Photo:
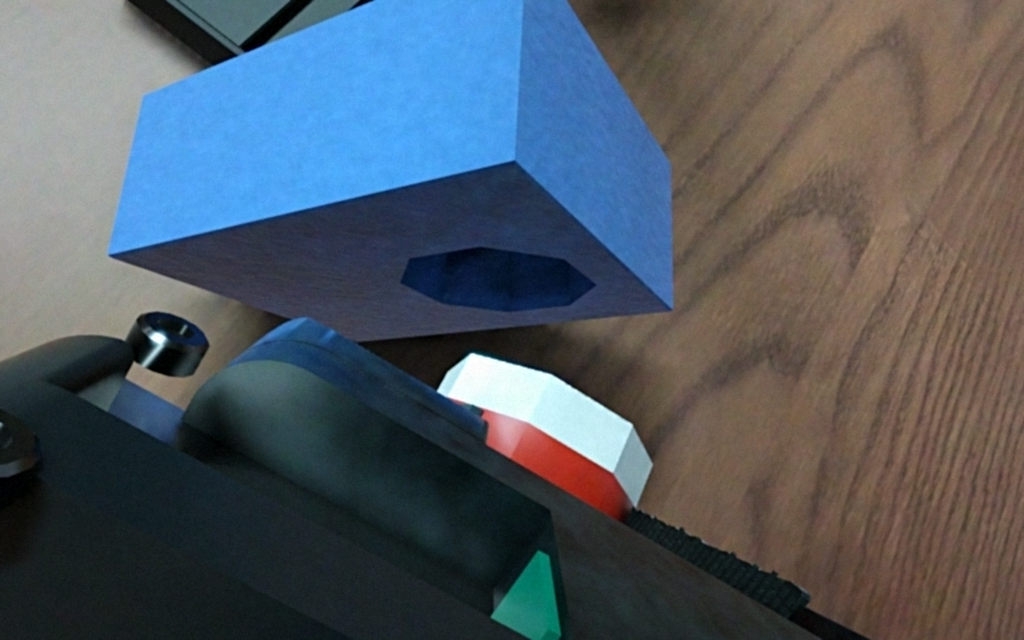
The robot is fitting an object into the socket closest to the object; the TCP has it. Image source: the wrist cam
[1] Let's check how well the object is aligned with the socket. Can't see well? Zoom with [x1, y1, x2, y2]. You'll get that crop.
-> [160, 50, 750, 640]
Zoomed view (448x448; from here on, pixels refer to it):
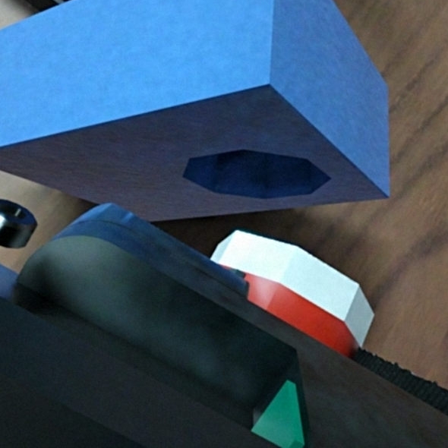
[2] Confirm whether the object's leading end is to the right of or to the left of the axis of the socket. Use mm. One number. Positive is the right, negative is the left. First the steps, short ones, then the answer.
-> Leading end at (294, 277), socket at (255, 177)
Gap along the axis ≈ 30.6 mm
Pushed straight in, it lands at (298, 164)
Its miss has a component of 42.0 px to the right
Scale that way ≈ 3.53 px/mm
Offset = 42.0 / 3.53 = 11.9 mm
So: 11.9
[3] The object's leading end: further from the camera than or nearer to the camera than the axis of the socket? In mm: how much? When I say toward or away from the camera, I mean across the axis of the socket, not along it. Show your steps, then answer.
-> Leading end at (294, 277), socket at (255, 177)
Gap along the axis ≈ 30.6 mm
Pushed straight in, it lands at (298, 164)
Its miss has a component of 15.2 px nearer to the camera
Scale that way ≈ 1.18 px/mm
Offset = 15.2 / 1.18 = 12.9 mm
So: 12.9 mm nearer
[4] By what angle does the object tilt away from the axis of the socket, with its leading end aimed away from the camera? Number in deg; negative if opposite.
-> 10
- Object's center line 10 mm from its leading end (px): (277, 312)
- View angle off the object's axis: 73°
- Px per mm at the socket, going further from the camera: 1.1
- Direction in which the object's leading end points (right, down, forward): [0.43, -0.81, 0.39]
